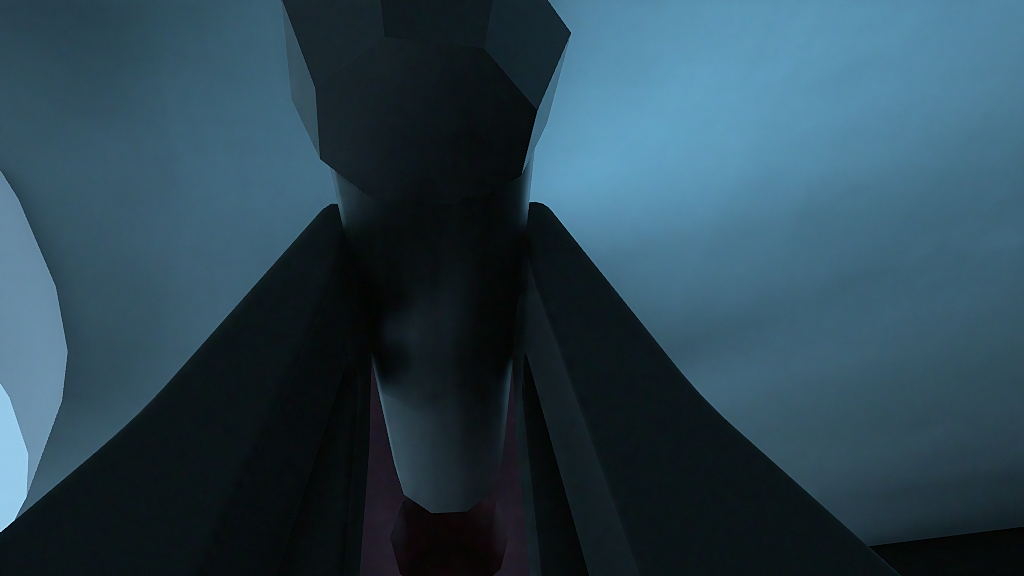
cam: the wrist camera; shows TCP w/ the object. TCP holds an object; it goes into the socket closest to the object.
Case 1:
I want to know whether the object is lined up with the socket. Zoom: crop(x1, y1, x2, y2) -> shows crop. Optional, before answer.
crop(120, 16, 680, 576)
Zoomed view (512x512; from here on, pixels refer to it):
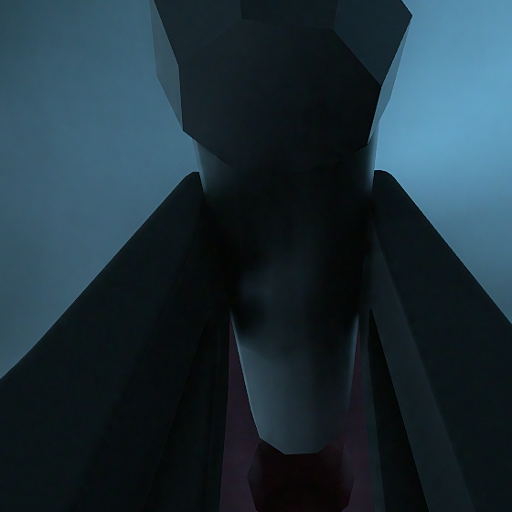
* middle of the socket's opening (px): (302, 474)
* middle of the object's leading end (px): (300, 407)
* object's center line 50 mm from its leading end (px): (294, 205)
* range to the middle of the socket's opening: 12.5 cm
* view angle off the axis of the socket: 17.4°
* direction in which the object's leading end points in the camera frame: [-0.06, 0.60, 0.80]
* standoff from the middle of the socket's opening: 23.8 mm
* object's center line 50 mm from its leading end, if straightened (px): (300, 202)
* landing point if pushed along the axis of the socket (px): (300, 457)

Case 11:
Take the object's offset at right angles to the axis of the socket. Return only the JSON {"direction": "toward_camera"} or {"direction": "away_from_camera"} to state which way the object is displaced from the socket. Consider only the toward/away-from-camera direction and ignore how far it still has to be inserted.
{"direction": "away_from_camera"}

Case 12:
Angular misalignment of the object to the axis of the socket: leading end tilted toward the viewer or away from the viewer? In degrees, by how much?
away, 0.4°

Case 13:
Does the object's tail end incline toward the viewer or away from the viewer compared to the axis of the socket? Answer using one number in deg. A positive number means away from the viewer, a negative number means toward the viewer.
-0.4
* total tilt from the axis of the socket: 0.8°
